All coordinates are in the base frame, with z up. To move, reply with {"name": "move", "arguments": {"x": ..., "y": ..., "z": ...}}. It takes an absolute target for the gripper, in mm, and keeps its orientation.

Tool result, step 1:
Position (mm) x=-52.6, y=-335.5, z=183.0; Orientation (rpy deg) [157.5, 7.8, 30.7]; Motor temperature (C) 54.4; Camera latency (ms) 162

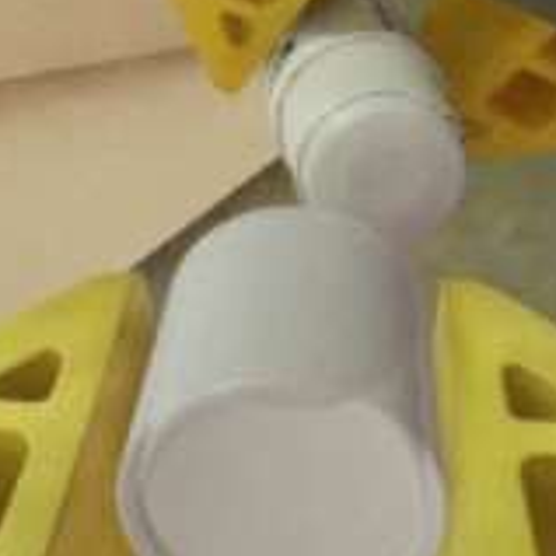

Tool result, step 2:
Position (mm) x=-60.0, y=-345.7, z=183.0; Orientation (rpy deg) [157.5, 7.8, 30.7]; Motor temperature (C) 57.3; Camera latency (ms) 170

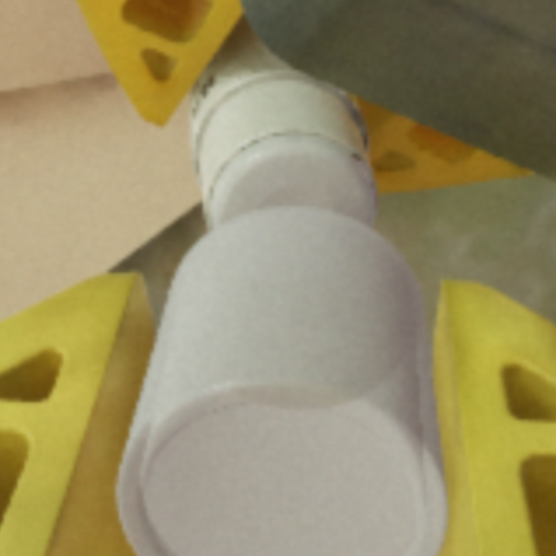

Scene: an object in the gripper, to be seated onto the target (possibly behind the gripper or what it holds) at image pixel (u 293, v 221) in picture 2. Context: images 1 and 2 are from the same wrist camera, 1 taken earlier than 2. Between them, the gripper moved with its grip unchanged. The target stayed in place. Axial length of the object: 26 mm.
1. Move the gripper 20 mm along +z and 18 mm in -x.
{"name": "move", "arguments": {"x": -78.0, "y": -345.7, "z": 203.0}}
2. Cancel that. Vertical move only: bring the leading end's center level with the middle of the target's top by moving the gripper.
{"name": "move", "arguments": {"x": -60.0, "y": -345.7, "z": 155.1}}
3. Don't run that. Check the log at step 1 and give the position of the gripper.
x=-52.6, y=-335.5, z=183.0
